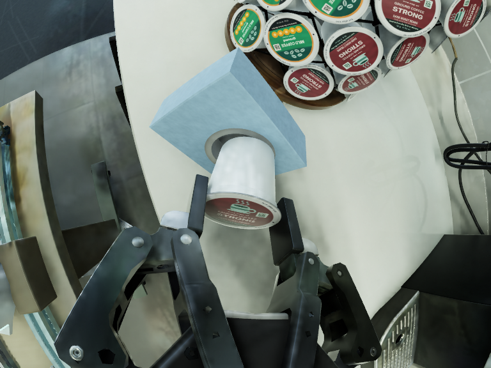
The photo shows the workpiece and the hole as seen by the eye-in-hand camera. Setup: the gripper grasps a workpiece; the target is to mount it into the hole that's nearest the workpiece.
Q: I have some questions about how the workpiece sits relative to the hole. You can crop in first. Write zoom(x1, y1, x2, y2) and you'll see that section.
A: zoom(180, 110, 300, 230)
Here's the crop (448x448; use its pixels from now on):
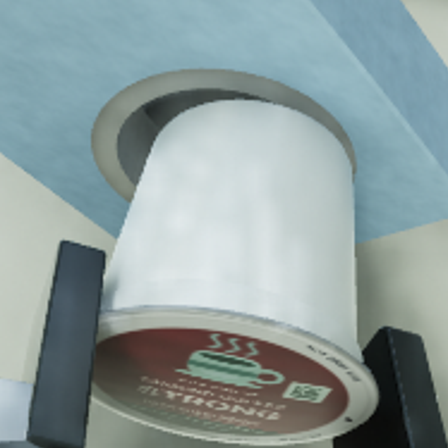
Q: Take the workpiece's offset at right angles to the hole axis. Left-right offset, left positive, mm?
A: -5.5 mm
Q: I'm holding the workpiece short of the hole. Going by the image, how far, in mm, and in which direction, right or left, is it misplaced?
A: 5.5 mm, right
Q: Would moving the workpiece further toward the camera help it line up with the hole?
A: No
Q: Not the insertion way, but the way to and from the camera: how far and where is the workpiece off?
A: 2.8 mm too close to the camera
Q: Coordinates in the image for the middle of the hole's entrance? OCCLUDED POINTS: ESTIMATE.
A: (221, 162)
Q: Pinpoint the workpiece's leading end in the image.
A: (252, 163)
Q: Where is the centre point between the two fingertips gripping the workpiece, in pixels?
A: (228, 319)
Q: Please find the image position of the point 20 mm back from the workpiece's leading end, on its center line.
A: (236, 255)
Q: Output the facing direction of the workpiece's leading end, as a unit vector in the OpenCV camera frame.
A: [0.14, -0.85, 0.50]
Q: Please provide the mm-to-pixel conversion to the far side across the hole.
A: 3.3
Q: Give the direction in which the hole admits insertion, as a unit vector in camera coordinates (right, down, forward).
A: [0.12, -0.85, 0.51]
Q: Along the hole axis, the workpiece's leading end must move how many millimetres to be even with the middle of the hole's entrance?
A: 1.2 mm
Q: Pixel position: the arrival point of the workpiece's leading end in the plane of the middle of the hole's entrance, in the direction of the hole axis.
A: (253, 158)
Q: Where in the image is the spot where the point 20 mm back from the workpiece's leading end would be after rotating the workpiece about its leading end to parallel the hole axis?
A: (238, 255)
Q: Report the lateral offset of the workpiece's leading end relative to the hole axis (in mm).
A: 6.2
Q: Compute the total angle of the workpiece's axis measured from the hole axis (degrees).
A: 1
